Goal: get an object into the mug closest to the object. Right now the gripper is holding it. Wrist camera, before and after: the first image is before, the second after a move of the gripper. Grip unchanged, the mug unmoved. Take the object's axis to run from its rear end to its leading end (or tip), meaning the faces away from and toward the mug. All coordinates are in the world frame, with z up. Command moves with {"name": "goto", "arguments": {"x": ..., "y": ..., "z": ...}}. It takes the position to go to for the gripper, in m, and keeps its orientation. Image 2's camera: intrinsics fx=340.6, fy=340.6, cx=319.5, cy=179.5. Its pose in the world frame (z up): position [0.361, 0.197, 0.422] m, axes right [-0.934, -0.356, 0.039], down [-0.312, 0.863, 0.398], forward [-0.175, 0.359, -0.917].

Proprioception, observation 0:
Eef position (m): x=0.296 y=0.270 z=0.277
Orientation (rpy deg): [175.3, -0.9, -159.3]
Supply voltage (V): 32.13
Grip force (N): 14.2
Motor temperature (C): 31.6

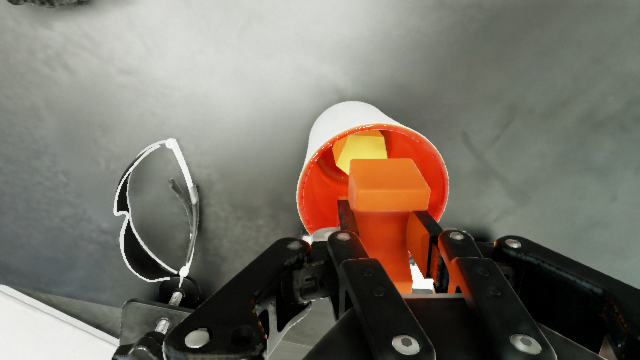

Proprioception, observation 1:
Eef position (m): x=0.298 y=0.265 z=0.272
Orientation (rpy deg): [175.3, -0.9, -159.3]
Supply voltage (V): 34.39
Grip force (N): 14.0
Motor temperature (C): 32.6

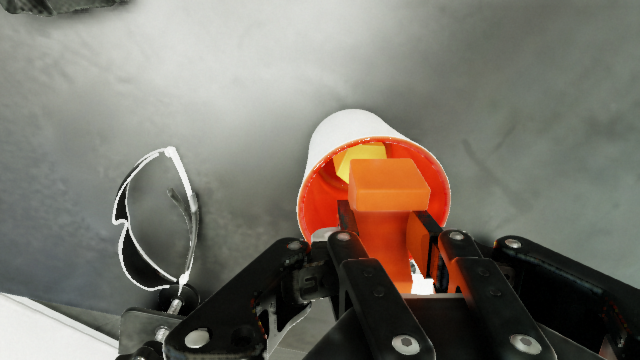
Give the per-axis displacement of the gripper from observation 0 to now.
x=0.002 y=-0.005 z=-0.005
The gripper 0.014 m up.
{"name": "goto", "arguments": {"x": 0.298, "y": 0.265, "z": 0.286}}
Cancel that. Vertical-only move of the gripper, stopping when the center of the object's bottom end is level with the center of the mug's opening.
{"name": "goto", "arguments": {"x": 0.298, "y": 0.265, "z": 0.252}}
